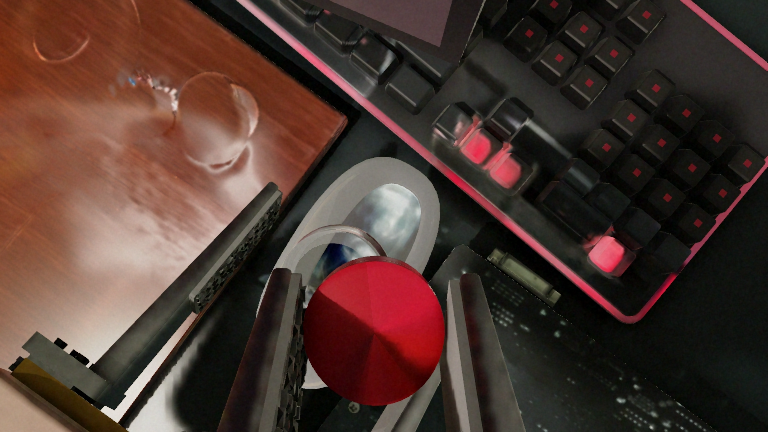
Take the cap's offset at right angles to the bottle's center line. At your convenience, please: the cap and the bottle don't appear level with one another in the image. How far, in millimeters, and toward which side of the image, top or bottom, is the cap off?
Toward the bottom, 8.6 mm

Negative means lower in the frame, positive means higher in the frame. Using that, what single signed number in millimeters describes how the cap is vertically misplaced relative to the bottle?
-8.6 mm

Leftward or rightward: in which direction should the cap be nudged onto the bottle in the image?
Leftward

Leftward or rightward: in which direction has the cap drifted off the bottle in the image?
Rightward
